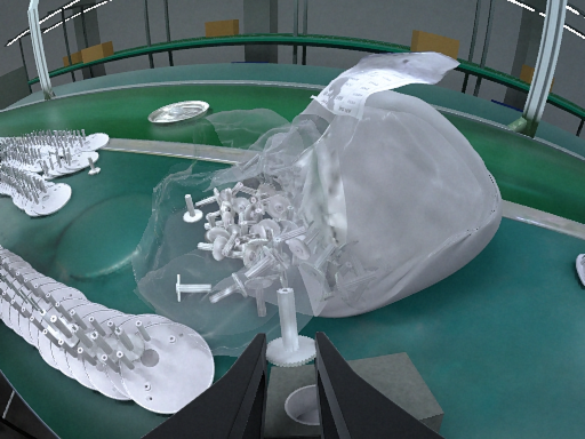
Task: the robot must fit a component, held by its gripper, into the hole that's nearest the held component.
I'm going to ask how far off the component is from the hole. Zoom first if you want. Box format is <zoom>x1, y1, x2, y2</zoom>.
<zoom>180, 219, 400, 439</zoom>
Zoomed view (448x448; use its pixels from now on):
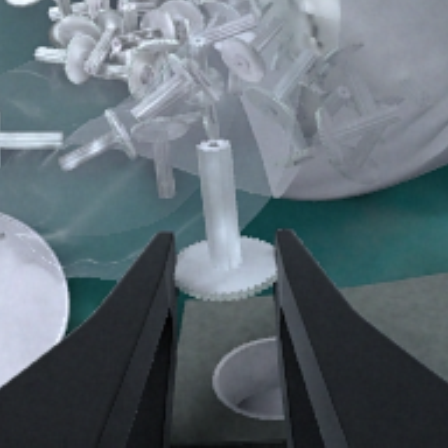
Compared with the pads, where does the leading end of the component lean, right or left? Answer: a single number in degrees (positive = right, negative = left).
+4
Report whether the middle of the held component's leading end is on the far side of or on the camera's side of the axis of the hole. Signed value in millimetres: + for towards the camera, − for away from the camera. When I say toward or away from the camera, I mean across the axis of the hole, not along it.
+0.4
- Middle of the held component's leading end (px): (227, 275)
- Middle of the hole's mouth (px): (277, 375)
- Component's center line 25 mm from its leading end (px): (214, 157)
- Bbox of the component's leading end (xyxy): [172, 247, 282, 307]
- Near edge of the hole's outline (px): (282, 415)
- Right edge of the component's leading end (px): (281, 270)
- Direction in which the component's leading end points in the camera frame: [0.08, 0.99, 0.11]
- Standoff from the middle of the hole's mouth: 28.2 mm
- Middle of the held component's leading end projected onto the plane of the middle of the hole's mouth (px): (238, 379)
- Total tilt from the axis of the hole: 1°
